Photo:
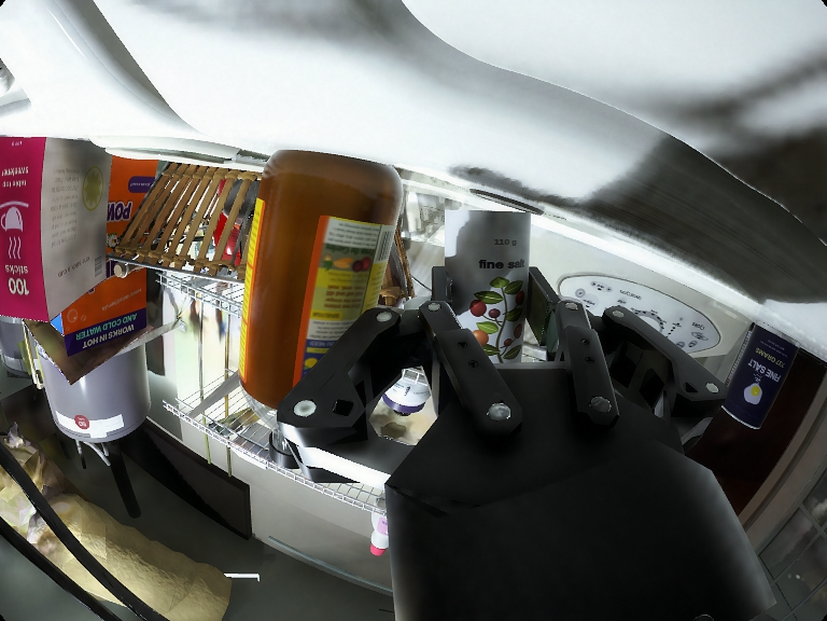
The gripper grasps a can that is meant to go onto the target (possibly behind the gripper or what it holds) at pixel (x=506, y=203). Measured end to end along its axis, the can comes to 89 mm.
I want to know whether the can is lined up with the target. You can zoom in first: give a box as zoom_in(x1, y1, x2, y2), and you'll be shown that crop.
zoom_in(360, 120, 600, 360)
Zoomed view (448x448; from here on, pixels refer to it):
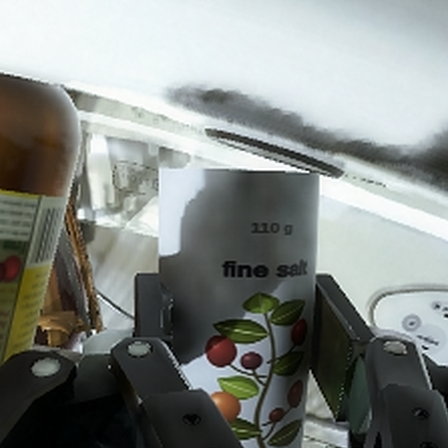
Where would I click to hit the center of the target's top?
[273, 155]
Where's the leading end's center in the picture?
[239, 169]
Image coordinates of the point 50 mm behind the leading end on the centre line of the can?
[233, 361]
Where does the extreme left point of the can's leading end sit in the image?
[159, 167]
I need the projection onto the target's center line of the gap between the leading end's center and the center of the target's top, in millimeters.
6.9 mm
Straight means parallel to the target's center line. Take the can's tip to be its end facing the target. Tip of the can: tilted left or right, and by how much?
Left by 15.6°
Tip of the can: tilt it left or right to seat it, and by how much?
Right by 15.6°
